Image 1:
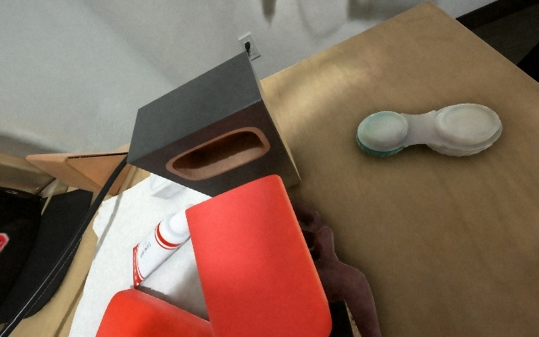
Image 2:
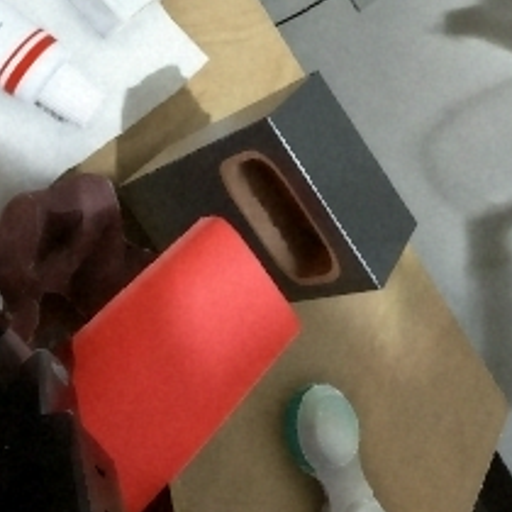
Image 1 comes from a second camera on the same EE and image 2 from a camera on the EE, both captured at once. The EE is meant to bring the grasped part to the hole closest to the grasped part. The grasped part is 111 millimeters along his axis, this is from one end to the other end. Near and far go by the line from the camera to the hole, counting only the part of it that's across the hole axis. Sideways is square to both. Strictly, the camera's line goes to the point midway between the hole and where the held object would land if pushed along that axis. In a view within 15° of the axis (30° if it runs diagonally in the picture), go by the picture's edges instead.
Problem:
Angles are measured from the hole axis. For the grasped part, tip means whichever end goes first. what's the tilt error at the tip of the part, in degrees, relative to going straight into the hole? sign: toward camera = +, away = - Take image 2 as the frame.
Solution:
+15°
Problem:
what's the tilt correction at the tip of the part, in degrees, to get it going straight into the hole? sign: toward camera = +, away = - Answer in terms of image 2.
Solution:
-15°
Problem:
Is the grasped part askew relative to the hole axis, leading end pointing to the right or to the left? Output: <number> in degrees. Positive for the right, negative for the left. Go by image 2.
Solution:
5
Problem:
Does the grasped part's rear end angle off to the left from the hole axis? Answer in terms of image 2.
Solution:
Yes
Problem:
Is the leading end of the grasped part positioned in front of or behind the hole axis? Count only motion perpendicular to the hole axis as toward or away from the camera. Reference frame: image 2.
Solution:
Behind
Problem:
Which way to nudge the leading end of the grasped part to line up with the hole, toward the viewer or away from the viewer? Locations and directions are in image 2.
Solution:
Toward
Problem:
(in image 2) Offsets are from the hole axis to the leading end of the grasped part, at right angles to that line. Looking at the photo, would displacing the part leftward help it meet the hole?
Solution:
Yes
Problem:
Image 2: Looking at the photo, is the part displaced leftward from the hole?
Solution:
No
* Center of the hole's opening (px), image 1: (219, 157)
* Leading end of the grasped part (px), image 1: (234, 193)
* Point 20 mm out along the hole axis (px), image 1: (224, 196)
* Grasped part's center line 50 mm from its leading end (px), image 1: (275, 329)
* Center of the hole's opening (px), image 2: (278, 219)
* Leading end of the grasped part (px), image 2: (249, 273)
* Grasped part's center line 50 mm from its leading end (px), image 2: (115, 413)
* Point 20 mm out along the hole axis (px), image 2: (244, 260)
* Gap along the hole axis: 19.9 mm
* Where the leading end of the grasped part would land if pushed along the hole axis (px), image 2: (282, 231)
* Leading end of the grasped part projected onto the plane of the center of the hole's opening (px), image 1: (229, 155)
